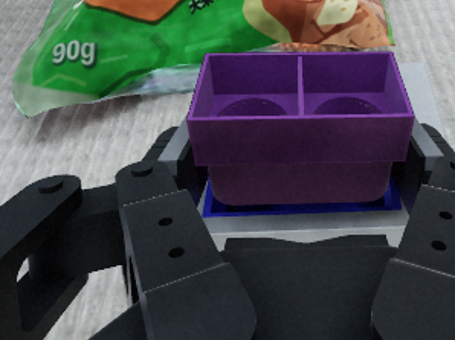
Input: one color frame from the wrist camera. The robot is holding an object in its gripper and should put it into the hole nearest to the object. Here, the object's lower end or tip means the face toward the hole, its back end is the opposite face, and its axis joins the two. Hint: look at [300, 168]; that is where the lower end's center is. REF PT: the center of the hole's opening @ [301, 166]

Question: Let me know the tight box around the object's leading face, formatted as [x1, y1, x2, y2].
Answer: [211, 136, 388, 206]
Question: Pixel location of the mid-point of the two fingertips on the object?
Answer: [300, 138]
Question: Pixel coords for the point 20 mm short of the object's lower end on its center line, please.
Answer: [300, 127]
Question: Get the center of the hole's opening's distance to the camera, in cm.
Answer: 17.3 cm
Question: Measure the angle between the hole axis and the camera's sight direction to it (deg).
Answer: 29
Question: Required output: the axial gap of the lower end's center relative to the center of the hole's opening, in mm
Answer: 10.4
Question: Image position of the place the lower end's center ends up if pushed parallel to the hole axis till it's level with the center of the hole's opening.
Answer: [302, 182]
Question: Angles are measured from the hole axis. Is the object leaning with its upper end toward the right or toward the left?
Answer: Its upper end is leaning toward the right.
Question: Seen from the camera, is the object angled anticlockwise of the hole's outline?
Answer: Yes
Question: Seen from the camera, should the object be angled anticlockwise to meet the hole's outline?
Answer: No
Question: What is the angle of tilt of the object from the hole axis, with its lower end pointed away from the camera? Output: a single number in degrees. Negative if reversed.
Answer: -10
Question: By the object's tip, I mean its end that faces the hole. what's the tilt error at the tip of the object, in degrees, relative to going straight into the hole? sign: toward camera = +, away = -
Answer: +10°
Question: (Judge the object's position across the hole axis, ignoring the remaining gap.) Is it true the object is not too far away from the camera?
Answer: Yes
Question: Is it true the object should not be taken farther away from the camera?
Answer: No
